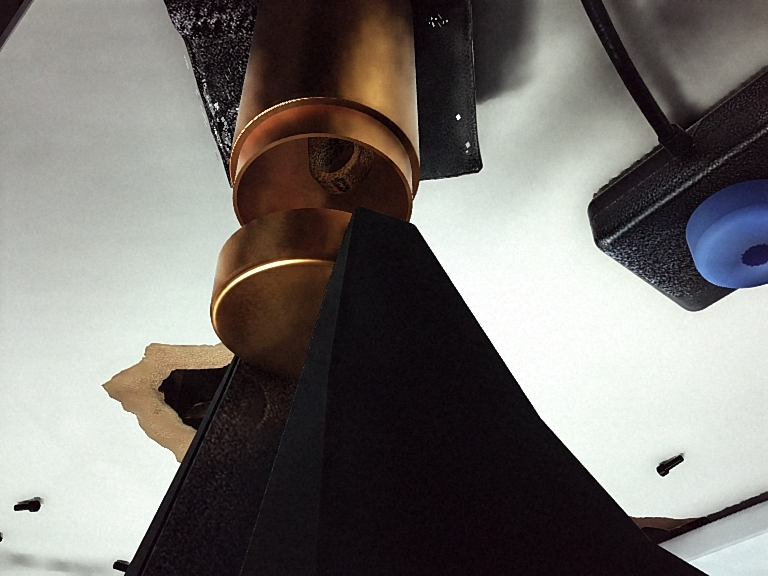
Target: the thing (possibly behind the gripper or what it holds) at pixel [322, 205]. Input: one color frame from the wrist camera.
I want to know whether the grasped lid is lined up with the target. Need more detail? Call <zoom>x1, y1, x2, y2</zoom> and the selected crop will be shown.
<zoom>110, 40, 490, 420</zoom>
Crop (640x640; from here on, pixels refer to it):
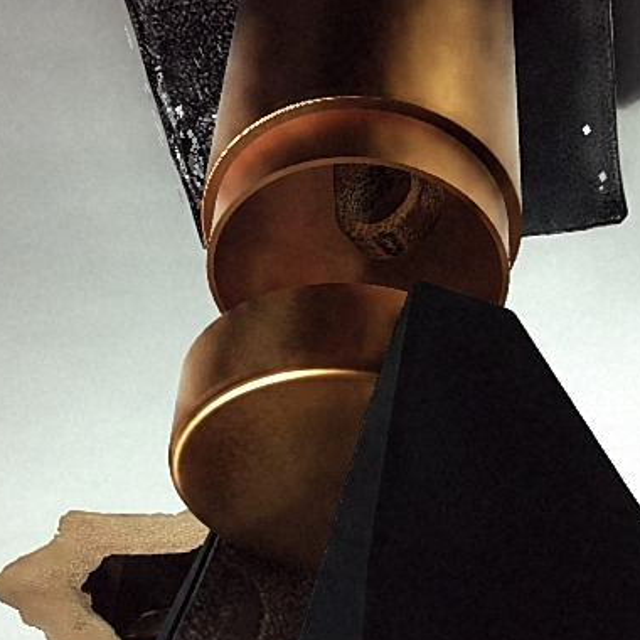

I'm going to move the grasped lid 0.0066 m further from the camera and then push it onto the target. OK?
Not yet. That move goes the wrong way. Swing the grasped lid's rear end 4 deg nearer to the camera, pivoting on its leading end. Shift the grasped lid 0.0066 m nearer to the camera. Then guide it straight on.

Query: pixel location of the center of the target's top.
(358, 279)

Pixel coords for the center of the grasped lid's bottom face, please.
(350, 398)

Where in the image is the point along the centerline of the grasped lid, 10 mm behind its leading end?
(345, 480)

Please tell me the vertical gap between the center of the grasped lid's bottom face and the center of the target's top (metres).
0.0102 m

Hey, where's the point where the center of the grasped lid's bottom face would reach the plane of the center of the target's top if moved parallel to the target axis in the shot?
(354, 326)

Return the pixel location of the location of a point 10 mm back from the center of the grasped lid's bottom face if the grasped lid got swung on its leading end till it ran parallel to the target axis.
(344, 475)

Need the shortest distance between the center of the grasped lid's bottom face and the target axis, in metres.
0.0066 m

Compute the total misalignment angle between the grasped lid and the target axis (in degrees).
4 deg
